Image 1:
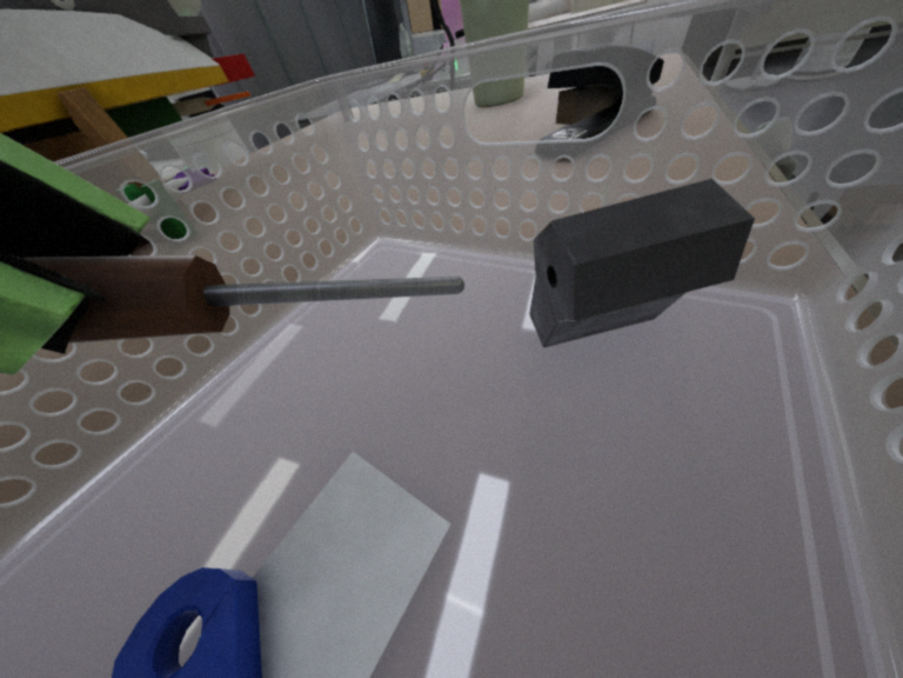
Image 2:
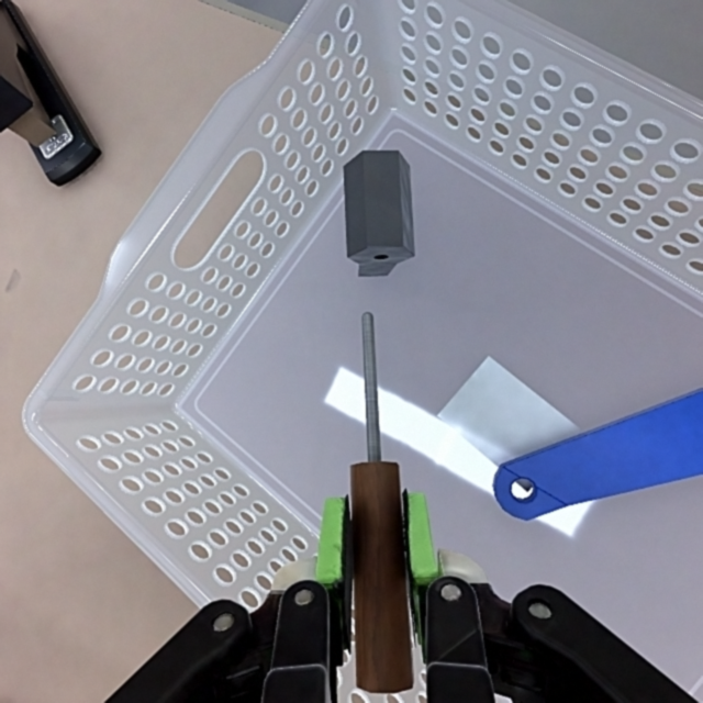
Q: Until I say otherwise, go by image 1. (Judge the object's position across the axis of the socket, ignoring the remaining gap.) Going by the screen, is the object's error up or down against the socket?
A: The error is up on the screen.
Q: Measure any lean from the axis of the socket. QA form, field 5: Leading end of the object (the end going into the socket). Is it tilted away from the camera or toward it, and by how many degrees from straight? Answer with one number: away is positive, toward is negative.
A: 12.8°
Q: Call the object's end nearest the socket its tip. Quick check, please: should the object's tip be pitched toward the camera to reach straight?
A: Yes
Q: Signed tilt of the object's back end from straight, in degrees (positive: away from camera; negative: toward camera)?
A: -12.8°
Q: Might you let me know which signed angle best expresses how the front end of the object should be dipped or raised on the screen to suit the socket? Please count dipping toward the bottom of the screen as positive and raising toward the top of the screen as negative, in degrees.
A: -11.2°
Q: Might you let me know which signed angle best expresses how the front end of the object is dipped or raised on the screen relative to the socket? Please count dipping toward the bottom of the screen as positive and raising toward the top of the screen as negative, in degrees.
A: +11.2°
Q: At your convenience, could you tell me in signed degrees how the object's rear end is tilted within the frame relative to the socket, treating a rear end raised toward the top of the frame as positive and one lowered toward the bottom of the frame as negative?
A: +11.2°
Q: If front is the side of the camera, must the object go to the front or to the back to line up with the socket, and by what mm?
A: To the front, 5.9 mm.
